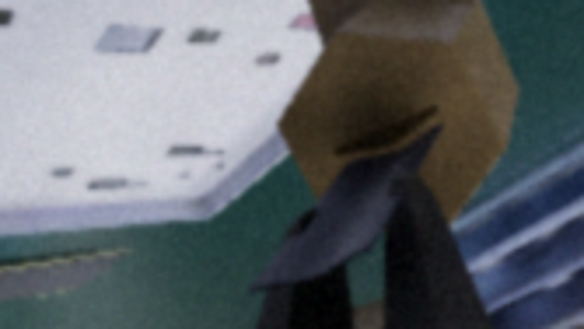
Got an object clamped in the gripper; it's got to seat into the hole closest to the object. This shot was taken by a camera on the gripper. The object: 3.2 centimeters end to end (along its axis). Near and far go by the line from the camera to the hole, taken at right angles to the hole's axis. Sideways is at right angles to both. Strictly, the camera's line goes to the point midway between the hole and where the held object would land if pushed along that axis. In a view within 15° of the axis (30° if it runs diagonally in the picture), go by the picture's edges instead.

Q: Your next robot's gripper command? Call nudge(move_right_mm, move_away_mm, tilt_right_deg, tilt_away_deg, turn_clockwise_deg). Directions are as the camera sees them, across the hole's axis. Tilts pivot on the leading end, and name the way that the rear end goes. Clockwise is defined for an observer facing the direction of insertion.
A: nudge(-1.8, 0.3, 2, -5, 0)
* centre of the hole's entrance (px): (388, 137)
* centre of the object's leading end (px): (397, 147)
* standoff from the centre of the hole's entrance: 2.1 mm
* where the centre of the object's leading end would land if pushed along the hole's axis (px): (400, 141)
